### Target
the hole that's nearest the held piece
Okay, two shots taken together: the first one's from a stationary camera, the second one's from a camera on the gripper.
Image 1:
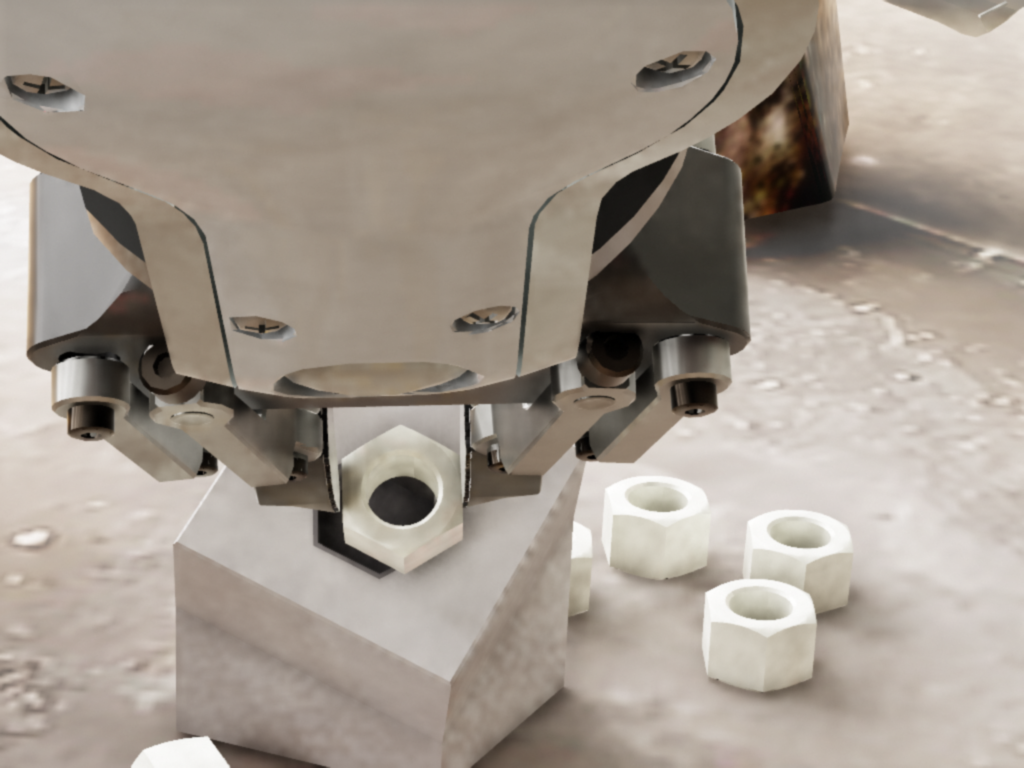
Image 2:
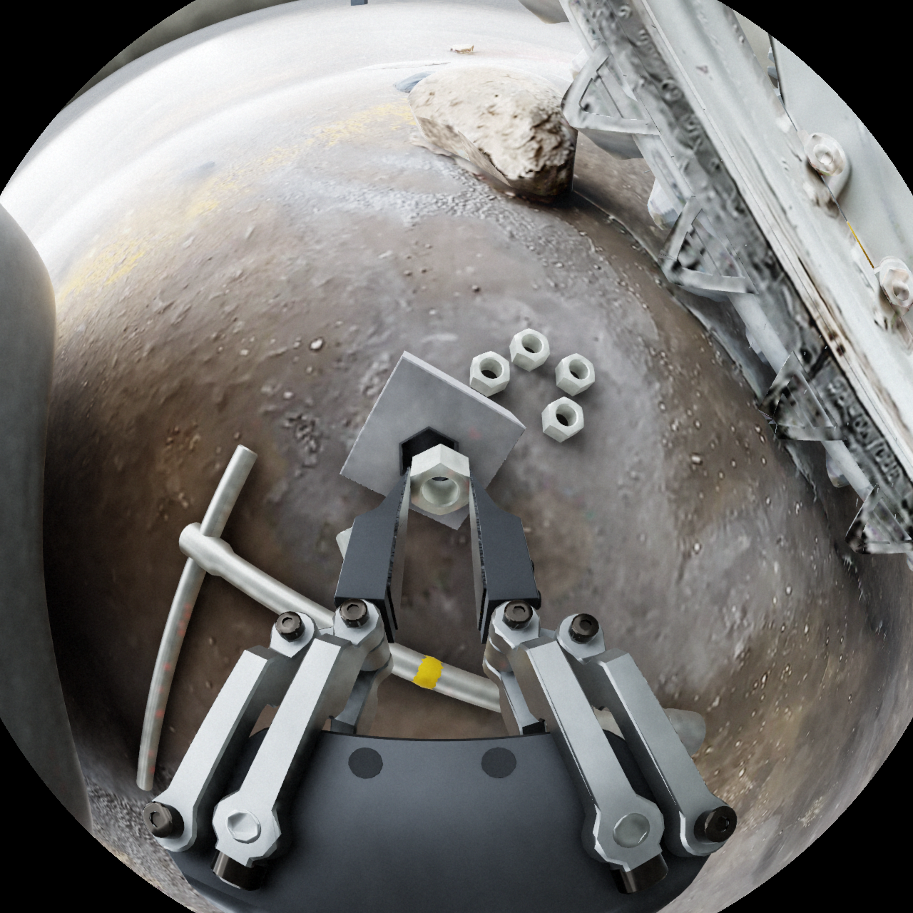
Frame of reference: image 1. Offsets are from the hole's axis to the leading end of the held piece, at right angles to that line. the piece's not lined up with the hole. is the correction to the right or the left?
to the left
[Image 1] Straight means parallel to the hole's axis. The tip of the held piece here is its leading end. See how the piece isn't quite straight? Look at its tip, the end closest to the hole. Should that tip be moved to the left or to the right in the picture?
Left
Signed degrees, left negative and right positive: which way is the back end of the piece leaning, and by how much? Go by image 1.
-2°
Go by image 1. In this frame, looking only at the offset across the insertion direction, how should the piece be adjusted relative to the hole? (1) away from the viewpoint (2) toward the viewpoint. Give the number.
1
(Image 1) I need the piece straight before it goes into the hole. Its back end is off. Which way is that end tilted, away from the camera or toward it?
Toward the camera.
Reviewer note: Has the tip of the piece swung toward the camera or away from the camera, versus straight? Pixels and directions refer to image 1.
The tip has swung 13° away from the camera.
